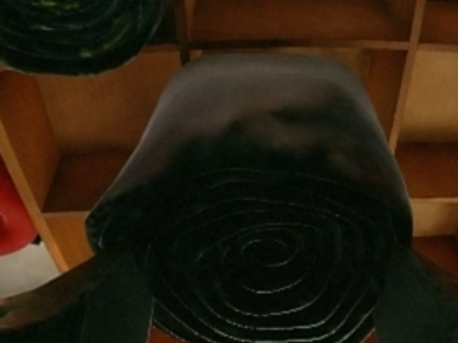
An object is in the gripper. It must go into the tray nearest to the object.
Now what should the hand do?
Swing the object's tail end 3° right and 8° away from the camera, pivoting on its leading end. Move the object 13.8 mm right and 2.7 mm away from the camera. Then push it straight in.

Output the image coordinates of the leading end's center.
(264, 149)

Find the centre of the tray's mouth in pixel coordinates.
(297, 134)

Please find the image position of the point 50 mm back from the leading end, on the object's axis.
(261, 235)

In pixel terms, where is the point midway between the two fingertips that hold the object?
(265, 224)

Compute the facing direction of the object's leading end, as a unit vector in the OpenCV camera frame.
[0.01, -0.64, 0.77]

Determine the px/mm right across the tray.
2.4

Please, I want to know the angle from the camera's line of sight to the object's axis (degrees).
32°

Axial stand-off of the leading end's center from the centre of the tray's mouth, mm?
9.9 mm

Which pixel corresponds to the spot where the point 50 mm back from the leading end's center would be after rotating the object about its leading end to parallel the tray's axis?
(272, 249)

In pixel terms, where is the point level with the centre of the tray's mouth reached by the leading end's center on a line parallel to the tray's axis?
(262, 133)
